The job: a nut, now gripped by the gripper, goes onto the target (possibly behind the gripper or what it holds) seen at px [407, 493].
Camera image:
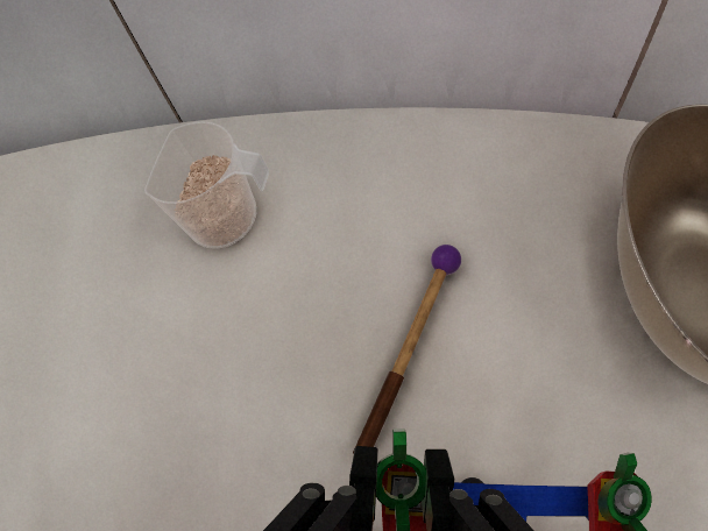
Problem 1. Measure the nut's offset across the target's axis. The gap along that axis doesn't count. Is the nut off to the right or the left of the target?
It's off to the left.
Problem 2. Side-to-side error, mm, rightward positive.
-2.6 mm
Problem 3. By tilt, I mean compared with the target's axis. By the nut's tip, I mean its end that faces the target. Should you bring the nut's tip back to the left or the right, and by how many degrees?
The right, 3°
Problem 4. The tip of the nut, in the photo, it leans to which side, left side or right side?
left
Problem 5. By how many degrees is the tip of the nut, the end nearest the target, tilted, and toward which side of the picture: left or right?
3° to the left
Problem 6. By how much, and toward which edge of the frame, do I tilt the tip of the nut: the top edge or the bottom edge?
7° toward the bottom edge
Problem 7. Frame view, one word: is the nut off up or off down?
up
